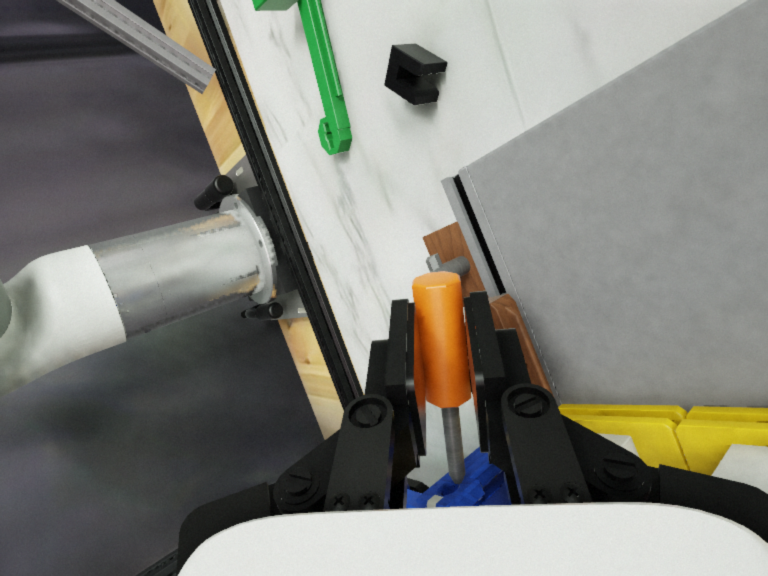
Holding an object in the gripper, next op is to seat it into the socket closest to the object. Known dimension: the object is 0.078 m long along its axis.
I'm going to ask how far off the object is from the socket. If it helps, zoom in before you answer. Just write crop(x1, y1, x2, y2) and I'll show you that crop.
crop(390, 430, 490, 530)
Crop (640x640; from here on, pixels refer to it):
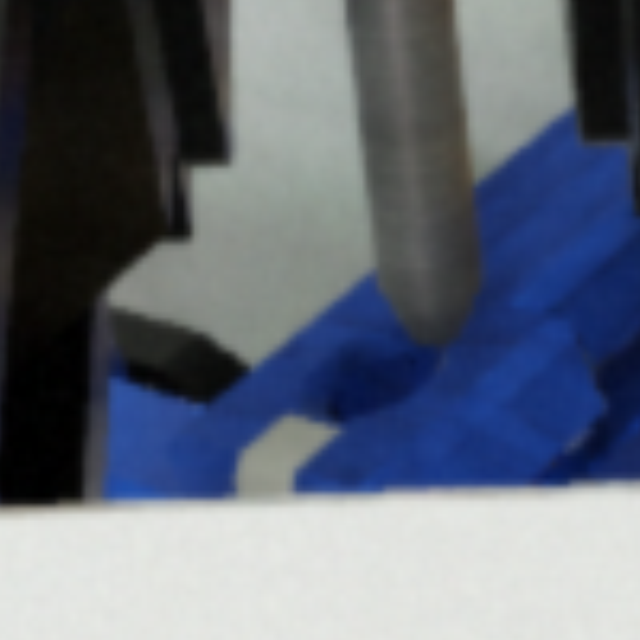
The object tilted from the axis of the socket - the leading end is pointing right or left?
left
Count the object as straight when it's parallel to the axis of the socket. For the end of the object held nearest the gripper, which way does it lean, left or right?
right
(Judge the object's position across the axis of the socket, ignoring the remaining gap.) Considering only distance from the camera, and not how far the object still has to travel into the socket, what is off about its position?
It is too close to the camera
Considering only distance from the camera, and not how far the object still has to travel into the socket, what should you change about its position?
Move it farther from the camera
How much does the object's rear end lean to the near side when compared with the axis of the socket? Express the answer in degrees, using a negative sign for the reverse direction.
+16
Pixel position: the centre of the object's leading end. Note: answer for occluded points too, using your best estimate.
x=435, y=333
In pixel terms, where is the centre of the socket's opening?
x=373, y=372
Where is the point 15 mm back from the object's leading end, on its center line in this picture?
x=411, y=110
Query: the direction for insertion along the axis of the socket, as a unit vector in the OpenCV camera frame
[0.38, 0.92, 0.04]
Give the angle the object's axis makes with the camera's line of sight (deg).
49°
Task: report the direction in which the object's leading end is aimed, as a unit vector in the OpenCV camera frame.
[0.14, 0.94, 0.30]
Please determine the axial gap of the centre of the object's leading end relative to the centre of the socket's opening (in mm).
2.9 mm
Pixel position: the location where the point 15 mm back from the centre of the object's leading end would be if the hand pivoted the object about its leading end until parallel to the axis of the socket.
x=337, y=92
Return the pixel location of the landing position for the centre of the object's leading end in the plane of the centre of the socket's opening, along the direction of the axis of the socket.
x=454, y=379
